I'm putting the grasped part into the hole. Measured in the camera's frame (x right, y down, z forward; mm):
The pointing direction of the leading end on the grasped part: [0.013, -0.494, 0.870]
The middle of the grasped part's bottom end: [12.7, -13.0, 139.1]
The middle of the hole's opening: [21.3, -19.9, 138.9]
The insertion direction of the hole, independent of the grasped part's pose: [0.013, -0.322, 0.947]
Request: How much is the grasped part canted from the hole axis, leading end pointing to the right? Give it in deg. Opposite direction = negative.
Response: 0

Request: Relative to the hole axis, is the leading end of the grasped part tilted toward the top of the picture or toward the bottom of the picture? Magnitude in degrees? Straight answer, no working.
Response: Up, 11°

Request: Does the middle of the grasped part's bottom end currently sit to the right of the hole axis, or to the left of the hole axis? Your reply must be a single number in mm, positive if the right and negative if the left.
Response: -8.6

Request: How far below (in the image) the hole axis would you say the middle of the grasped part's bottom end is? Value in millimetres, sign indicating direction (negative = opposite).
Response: 6.6
